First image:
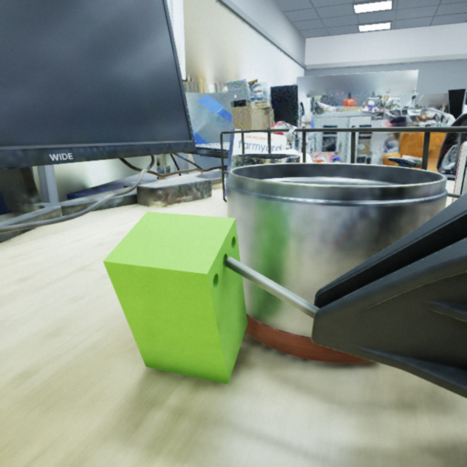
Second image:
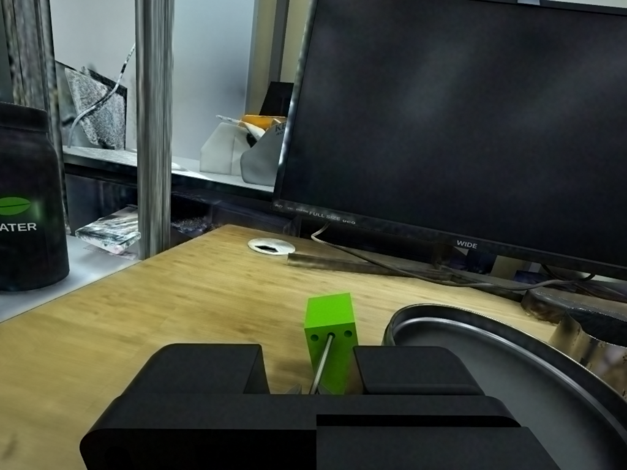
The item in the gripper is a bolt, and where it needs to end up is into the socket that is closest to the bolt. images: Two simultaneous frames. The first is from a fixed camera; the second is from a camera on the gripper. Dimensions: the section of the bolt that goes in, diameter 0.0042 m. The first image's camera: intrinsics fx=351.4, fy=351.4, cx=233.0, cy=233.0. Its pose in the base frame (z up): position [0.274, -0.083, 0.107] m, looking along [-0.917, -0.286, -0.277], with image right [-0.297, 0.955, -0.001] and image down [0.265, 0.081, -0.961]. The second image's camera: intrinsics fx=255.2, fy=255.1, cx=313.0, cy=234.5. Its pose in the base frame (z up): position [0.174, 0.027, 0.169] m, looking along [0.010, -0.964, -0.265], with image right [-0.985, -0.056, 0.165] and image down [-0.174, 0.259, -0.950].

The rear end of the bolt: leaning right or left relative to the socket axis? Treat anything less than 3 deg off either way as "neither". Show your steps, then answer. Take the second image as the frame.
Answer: Leading end at (330, 336)
30 mm back along its center line: (317, 378)
If it were straight, that would be at (331, 370)
The difference has a component of 14.3 px left
At about 1.74 px/mm, that's 14.3 / 1.74 = 8.2 mm
Its rear end leans asin(8.2 / 30) = 16° that way, so its leading end points right
Answer: left

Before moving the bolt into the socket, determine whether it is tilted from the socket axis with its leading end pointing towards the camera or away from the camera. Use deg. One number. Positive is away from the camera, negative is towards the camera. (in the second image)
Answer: -17

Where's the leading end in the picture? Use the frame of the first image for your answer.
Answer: (226, 260)

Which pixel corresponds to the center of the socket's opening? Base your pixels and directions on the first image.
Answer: (225, 260)

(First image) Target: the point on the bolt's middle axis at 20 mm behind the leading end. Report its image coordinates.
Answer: (270, 286)

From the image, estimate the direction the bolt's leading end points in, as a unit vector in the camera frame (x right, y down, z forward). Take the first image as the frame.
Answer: [-0.82, -0.45, 0.37]

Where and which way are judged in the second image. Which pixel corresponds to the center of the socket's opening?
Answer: (331, 335)

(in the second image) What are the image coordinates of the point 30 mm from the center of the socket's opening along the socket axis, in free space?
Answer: (331, 369)

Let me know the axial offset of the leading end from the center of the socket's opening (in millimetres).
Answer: 0.7

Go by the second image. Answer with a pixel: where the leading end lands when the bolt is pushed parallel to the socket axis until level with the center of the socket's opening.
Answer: (330, 335)

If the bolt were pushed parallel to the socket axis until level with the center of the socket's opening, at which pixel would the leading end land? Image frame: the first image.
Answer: (224, 260)
